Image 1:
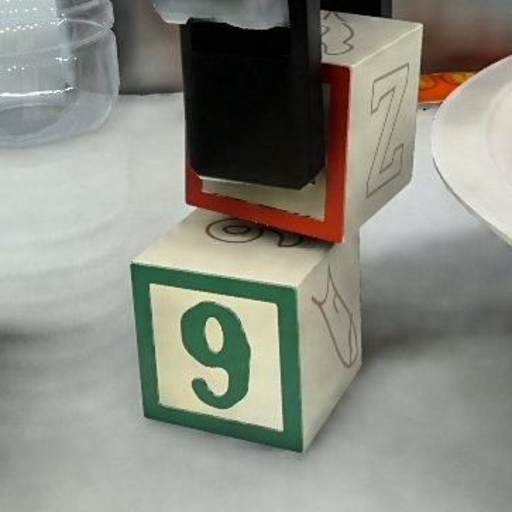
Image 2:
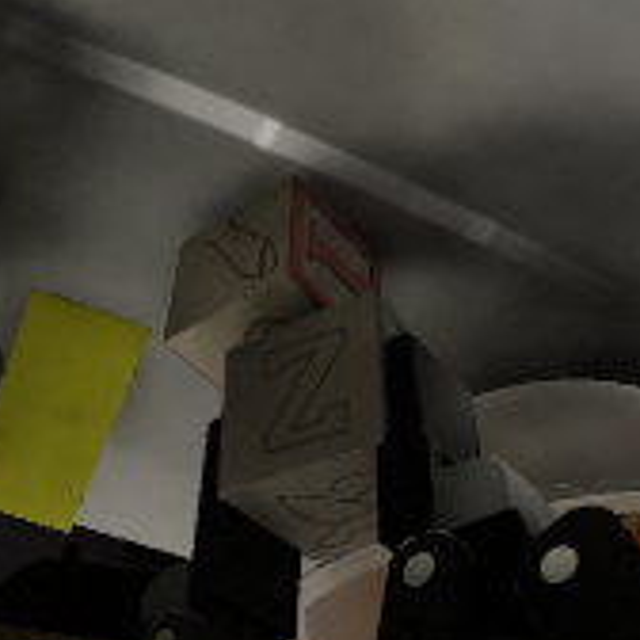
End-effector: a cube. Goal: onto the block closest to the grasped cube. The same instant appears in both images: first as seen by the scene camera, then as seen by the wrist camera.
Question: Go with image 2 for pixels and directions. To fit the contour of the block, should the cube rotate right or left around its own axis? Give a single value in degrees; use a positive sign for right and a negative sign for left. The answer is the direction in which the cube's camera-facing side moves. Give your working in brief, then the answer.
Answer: Across its leading end, its midline runs from (271, 390) to (416, 335)
Matched to the block, that would run from (275, 394) to (412, 331)
So it's rolled about 5° right
=> -5
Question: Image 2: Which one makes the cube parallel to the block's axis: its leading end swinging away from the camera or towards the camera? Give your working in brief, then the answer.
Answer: Leading end at (341, 364)
20 mm back along its center line: (344, 458)
If it were straight, that would be at (340, 454)
The difference has a component of 4.9 px away from the camera
At about 3.5 px/mm, that's 4.9 / 3.5 = 1.4 mm
Its rear end leans asin(1.4 / 20) = 4° that way, so its leading end points towards the camera
=> Away
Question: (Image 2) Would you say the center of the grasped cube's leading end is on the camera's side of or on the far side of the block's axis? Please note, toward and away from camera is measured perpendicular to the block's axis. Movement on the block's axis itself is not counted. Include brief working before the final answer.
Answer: Image 2: leading end at (341, 364), block at (273, 355)
Image 1: leading end at (301, 193), block at (247, 237)
Let g be the gap along the axis, d the offset away from image 2's camera, and s the offset to the right in image 2
s ≈ 12.5 mm
In image 2 it looks 0.7 mm out along the axis: 0.74 g + 0.67 d - 0.03 s = 0.7
In image 1 it looks 7.3 mm out along the axis: 0.92 g - 0.35 d + 0.17 s = 7.3
Solving: g = 4.4 mm, d = -3.2 mm
=> Camera's side
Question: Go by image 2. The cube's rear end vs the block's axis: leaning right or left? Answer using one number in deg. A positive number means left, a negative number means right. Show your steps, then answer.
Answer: Leading end at (341, 364)
20 mm back along its center line: (344, 458)
If it were straight, that would be at (340, 454)
The difference has a component of 5.0 px right
At about 5.98 px/mm, that's 5.0 / 5.98 = 0.8 mm
Its rear end leans asin(0.8 / 20) = 2° that way, so its leading end points left
=> -2
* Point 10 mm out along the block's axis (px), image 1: (244, 182)
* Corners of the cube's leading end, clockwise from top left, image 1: (184, 205), (267, 150), (412, 181), (342, 245)
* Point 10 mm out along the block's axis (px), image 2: (270, 396)
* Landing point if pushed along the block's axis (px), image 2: (341, 346)
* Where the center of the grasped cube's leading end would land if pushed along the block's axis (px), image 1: (302, 216)
